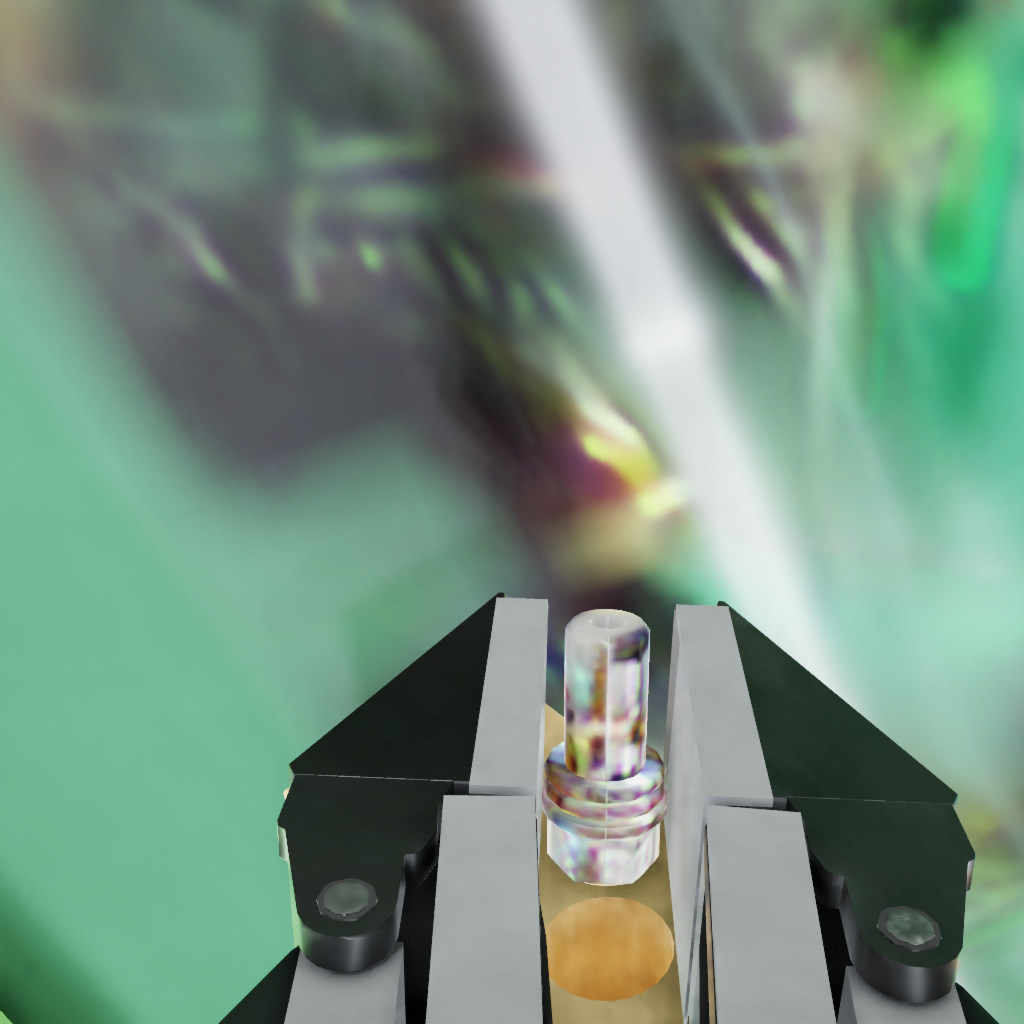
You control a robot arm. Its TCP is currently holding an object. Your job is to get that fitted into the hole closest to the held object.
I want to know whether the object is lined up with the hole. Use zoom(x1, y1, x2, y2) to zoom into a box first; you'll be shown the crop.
zoom(280, 404, 900, 1024)
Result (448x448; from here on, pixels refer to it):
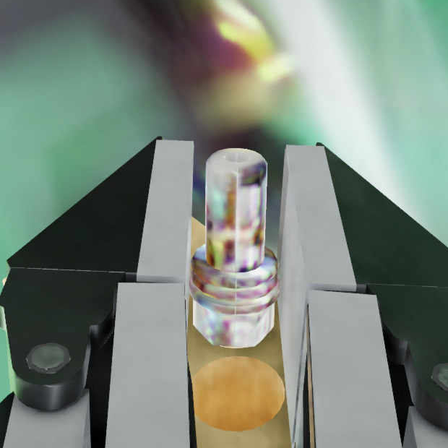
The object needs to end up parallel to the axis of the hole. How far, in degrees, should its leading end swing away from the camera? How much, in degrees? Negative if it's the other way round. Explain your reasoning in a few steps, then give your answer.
Leading end at [233, 329]
30 mm back along its center line: [236, 163]
If it were straight, that would be at [220, 180]
The difference has a component of 18.7 px further from the camera
At about 3.55 px/mm, that's 18.7 / 3.55 = 5.3 mm
Its back end leans asin(5.3 / 30) = 10° that way, so its leading end points nearer to the camera
So: +10
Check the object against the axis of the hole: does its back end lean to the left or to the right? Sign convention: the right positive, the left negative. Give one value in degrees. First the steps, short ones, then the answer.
Leading end at [233, 329]
30 mm back along its center line: [236, 163]
If it were straight, that would be at [220, 180]
The difference has a component of 17.8 px to the right
At about 6.45 px/mm, that's 17.8 / 6.45 = 2.8 mm
Its back end leans asin(2.8 / 30) = 5° that way, so its leading end points to the left
So: +5
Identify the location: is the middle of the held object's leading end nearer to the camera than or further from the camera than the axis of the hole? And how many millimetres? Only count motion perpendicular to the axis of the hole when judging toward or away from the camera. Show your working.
Leading end at [233, 329], hole at [236, 391]
Gap along the axis ≈ 9.5 mm
Pushed straight in, it lands at [236, 370]
Its miss has a component of 20.9 px further from the camera
Scale that way ≈ 4.51 px/mm
Offset = 20.9 / 4.51 = 4.6 mm
So: 4.6 mm further
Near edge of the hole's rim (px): [239, 431]
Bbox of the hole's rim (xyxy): [187, 355, 284, 431]
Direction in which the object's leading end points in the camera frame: [0.00, 0.96, 0.29]
